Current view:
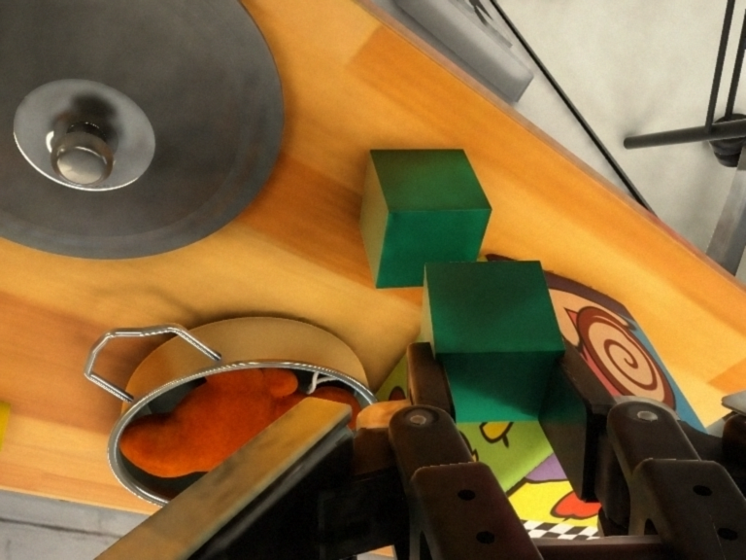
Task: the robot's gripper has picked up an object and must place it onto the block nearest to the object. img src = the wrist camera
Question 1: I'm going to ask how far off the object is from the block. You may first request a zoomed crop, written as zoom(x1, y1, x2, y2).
zoom(350, 120, 670, 440)
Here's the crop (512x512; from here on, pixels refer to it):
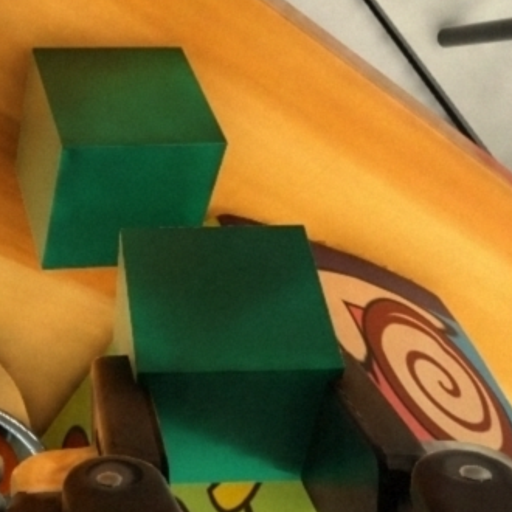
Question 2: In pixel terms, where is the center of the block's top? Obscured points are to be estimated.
[131, 209]
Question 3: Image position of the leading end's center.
[203, 286]
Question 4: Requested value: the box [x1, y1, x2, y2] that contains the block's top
[40, 142, 230, 271]
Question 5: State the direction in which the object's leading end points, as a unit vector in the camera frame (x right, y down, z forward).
[-0.03, -0.72, 0.70]
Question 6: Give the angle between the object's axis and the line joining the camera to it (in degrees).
48.3°
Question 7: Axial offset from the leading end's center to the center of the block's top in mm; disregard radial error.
18 mm
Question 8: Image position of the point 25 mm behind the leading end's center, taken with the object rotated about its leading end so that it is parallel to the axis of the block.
[250, 405]
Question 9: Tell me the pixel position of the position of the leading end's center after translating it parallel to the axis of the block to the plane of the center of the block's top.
[174, 213]
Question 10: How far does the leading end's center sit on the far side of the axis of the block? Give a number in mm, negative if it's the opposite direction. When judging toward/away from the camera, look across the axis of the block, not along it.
5
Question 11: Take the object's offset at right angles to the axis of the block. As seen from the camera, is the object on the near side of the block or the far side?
far
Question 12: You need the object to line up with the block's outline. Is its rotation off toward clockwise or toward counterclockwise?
It's off toward counterclockwise.
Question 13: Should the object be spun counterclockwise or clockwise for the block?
Clockwise
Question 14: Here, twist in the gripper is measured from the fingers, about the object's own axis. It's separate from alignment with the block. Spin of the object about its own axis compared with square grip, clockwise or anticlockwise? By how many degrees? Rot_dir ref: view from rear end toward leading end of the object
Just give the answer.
Clockwise, 0.2°
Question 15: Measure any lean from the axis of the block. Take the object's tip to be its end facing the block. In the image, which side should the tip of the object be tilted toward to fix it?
Left
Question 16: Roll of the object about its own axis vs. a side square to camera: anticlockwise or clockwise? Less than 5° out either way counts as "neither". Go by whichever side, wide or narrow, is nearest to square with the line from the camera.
Clockwise
